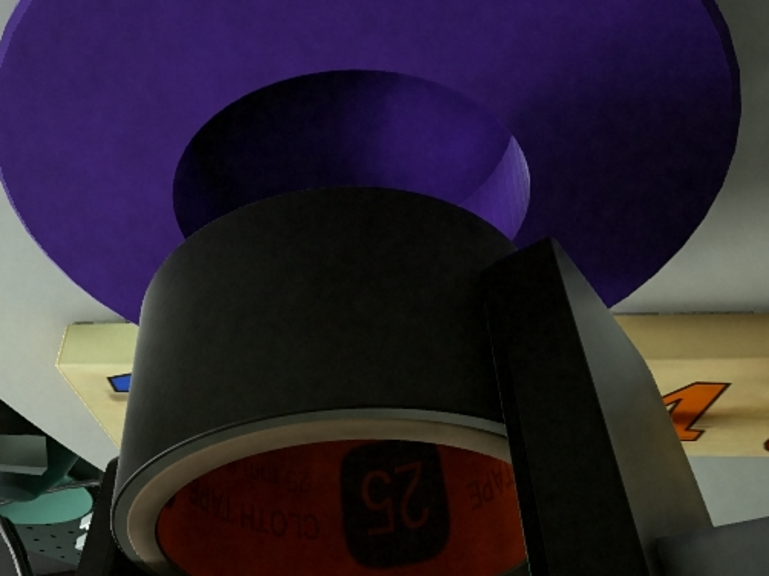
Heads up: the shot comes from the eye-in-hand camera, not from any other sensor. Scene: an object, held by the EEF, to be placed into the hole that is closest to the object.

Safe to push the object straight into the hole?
No. Swing the object's back end 3.9° to the left and 6.7° away from the viewer, pivoting on its leading end. Shift the object 1.1 mm to the right and 0.8 mm away from the viewer. Then guide it straight in.

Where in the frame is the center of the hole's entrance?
[346, 214]

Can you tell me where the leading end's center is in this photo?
[335, 334]

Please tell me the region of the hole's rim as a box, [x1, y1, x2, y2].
[172, 70, 529, 311]

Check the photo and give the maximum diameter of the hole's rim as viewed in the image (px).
357 px

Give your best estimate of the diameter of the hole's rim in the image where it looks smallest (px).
241 px

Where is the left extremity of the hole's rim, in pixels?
[172, 212]

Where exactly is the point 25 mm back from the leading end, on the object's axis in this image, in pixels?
[347, 536]

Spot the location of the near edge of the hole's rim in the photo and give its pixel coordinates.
[350, 67]

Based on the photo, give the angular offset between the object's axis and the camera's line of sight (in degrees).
51.4°

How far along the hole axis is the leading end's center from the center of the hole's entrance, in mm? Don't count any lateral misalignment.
19.6 mm

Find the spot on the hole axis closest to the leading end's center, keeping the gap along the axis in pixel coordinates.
[344, 337]

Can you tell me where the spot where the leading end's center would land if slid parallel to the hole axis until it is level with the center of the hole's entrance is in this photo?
[338, 210]
